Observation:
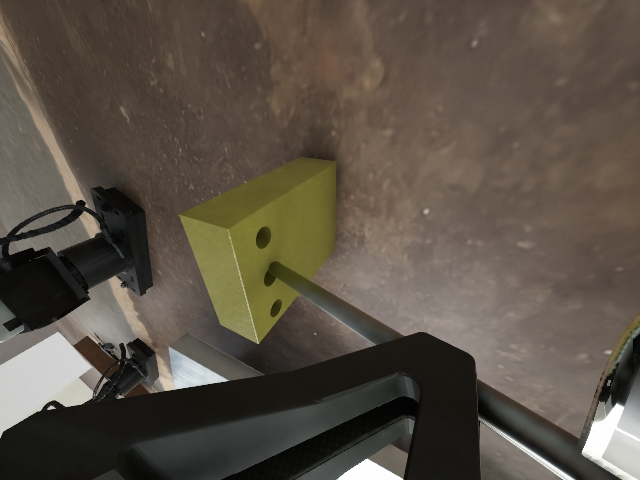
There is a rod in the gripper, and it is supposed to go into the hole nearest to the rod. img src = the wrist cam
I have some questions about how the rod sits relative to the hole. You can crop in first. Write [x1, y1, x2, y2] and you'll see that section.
[240, 210, 340, 310]
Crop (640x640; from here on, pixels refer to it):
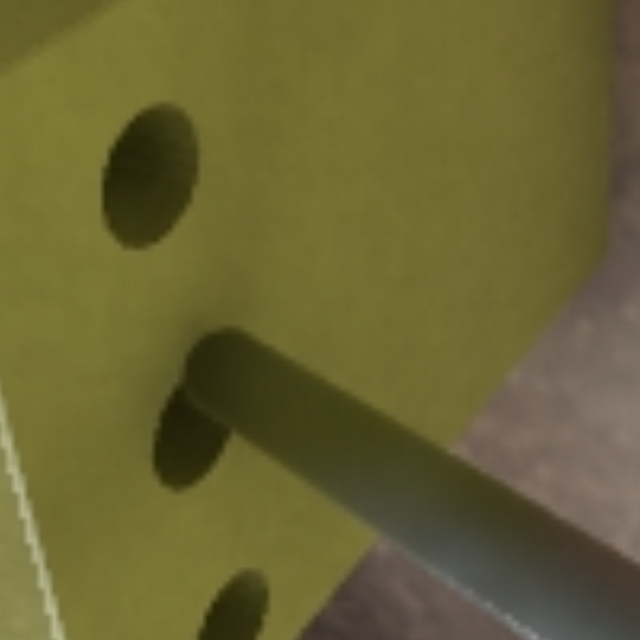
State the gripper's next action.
Swing the rod's tail end 8 degrees up in the image and 27 degrees farther from the camera, pivoting on its leading end. Shift the rod 5.2 mm down in the image and 2.7 mm farther from the camera. Then push it straight in.
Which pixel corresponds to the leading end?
x=217, y=366
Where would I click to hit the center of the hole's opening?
x=196, y=425
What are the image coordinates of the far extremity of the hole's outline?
x=229, y=436
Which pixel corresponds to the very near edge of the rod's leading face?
x=182, y=350
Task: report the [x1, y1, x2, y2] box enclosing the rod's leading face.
[176, 324, 256, 408]
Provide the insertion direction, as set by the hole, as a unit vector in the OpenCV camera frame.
[-0.88, -0.24, 0.40]
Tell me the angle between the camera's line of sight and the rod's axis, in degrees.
32
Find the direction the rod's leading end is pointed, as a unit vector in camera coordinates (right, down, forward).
[-0.59, -0.20, 0.78]
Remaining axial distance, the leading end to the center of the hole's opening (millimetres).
1.5 mm
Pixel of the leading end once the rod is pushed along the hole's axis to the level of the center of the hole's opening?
x=203, y=361
